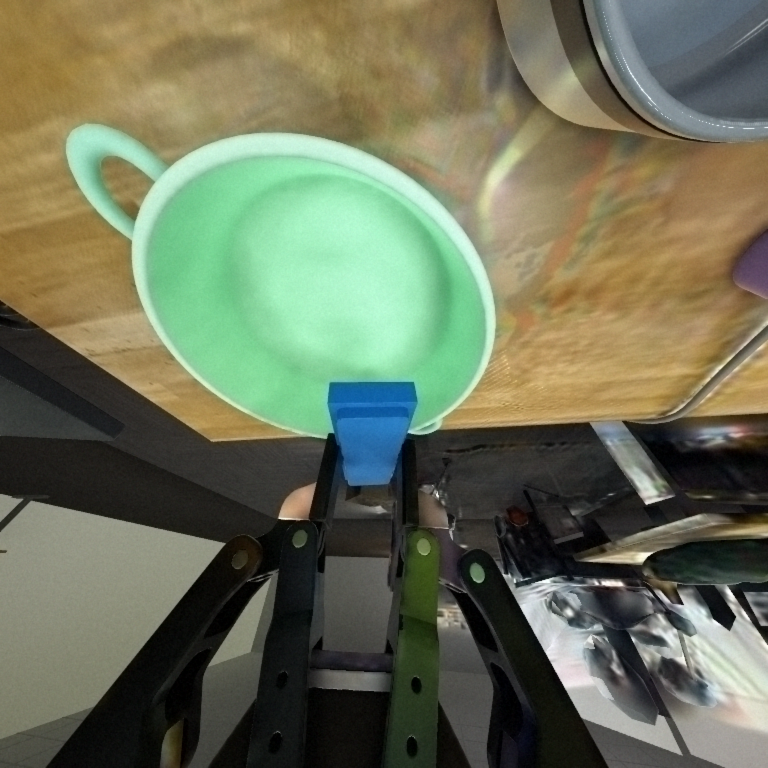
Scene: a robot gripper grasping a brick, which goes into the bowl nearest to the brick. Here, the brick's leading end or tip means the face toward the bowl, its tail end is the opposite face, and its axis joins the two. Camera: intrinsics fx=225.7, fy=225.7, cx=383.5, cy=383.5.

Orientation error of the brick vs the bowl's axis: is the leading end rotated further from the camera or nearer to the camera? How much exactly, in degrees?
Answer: Nearer, 3.3°
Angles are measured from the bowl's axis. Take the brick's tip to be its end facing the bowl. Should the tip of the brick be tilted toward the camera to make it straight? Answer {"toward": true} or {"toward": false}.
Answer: {"toward": false}
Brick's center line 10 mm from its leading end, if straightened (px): (368, 453)
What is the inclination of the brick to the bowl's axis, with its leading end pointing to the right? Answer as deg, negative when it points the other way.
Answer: -6.4
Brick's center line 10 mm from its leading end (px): (370, 454)
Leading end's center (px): (369, 436)
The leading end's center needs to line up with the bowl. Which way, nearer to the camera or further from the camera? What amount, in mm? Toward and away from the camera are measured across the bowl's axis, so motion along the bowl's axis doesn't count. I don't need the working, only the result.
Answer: Nearer, 28 mm
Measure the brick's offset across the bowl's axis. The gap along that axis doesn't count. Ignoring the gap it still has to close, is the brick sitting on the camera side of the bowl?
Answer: No
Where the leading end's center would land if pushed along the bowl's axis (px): (372, 405)
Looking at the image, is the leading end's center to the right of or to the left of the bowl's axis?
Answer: Right
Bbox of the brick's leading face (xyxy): [329, 381, 414, 465]
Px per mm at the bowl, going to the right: 2.1
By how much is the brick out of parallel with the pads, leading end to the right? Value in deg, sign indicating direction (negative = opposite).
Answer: -6.3
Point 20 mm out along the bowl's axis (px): (319, 397)
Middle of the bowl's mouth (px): (328, 365)
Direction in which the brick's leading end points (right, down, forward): [-0.06, -0.79, 0.61]
